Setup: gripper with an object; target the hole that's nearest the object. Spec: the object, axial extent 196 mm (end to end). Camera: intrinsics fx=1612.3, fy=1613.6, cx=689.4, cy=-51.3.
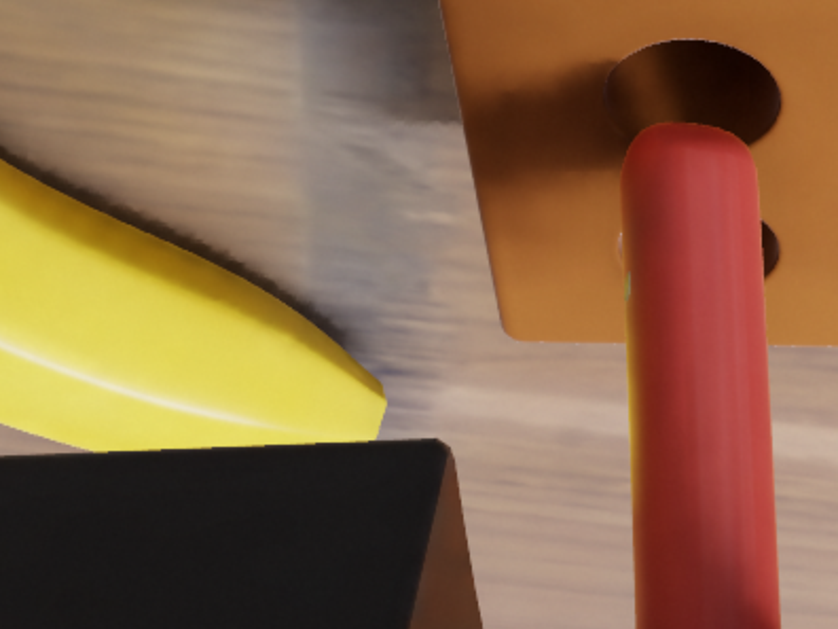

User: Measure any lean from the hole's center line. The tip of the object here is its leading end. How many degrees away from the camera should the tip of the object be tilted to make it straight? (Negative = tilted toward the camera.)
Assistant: 15°
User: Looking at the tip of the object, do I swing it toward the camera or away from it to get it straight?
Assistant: Away
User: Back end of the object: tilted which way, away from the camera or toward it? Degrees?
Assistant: Away from the camera, 15°
